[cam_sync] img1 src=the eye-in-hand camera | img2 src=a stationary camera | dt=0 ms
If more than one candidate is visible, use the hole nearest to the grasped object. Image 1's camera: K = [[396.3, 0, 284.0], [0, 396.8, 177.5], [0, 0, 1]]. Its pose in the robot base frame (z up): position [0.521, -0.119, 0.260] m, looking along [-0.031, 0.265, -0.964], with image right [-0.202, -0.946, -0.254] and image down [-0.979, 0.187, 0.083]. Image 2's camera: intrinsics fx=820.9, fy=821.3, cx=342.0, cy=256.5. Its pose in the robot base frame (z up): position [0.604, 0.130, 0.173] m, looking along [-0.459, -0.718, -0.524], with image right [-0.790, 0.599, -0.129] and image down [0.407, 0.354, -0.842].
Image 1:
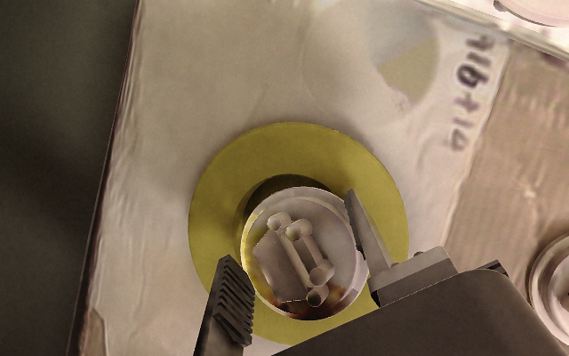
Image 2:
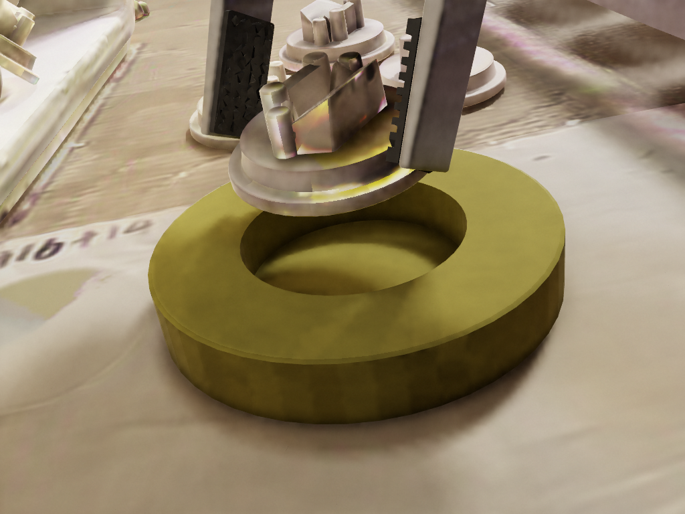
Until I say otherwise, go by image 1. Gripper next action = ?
Swing the grasped object's tail end 2° right and 4° down in the image, pivoting on its leading end. Shift the grasped object 12.3 mm left and 2.9 mm up in the image. Then guide it straight in.
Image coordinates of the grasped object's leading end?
[304, 252]
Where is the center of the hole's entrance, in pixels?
[290, 236]
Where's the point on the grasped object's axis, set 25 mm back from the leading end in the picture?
[290, 262]
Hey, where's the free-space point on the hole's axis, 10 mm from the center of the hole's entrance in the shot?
[285, 240]
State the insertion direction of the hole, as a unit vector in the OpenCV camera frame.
[0.25, -0.08, 0.96]
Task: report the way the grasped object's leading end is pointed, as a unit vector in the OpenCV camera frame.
[0.29, -0.01, 0.96]
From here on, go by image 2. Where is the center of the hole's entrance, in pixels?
[352, 229]
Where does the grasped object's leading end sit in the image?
[335, 157]
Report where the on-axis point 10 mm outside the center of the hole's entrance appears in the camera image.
[348, 201]
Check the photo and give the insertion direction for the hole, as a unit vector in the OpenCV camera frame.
[0.13, 0.84, 0.52]
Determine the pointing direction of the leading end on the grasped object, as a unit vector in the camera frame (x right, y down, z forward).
[0.18, 0.80, 0.58]
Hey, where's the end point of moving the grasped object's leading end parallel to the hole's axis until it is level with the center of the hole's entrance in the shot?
[343, 211]
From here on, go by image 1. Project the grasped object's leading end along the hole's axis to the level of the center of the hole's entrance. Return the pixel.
[311, 242]
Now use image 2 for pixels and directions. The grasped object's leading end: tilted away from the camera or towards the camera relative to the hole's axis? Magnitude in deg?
Away, 4°
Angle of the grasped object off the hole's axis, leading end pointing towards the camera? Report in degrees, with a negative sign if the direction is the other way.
-4
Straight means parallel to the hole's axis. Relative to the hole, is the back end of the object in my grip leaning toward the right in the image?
No
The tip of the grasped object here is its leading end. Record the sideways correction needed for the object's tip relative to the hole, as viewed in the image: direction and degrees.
Left, 3°
